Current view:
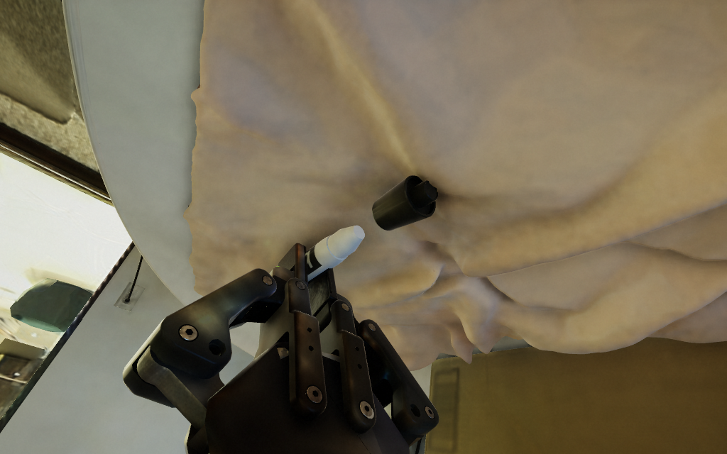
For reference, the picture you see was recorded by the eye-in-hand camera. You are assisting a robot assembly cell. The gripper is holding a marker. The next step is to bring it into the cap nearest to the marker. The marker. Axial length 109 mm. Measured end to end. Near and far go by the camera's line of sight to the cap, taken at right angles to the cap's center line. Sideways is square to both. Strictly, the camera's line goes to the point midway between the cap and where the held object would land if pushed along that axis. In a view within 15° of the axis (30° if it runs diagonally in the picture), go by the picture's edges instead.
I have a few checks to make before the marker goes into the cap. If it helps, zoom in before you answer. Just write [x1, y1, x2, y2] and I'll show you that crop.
[280, 170, 410, 300]
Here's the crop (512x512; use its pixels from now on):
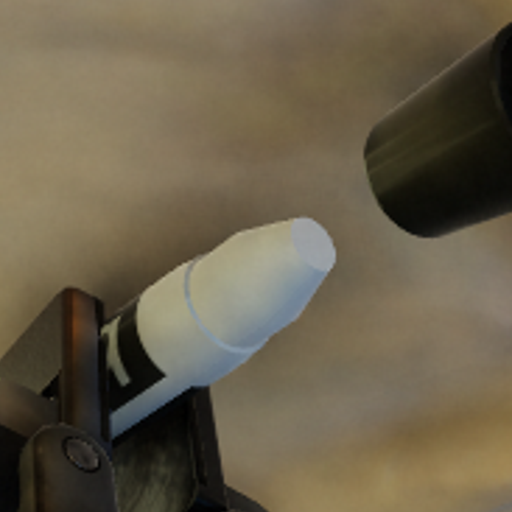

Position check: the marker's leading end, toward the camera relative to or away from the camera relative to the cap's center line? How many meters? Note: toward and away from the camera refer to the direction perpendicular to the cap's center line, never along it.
away, 0.0026 m

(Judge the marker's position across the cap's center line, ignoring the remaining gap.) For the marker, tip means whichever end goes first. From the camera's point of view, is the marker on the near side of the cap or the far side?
The far side.

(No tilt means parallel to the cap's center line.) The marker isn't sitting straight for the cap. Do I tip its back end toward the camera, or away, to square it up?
Away

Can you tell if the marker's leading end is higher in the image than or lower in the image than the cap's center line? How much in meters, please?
lower, 0.0016 m

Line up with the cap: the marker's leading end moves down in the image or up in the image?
up
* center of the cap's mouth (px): (412, 176)
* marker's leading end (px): (313, 243)
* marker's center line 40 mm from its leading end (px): (137, 365)
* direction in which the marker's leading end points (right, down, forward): [0.67, -0.47, -0.57]
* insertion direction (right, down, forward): [0.62, -0.33, -0.71]
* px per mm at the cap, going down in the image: 8.4
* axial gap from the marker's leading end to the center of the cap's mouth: 0.0232 m
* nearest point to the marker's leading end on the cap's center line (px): (295, 239)
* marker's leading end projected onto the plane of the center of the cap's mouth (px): (431, 182)
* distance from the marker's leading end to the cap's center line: 0.0030 m
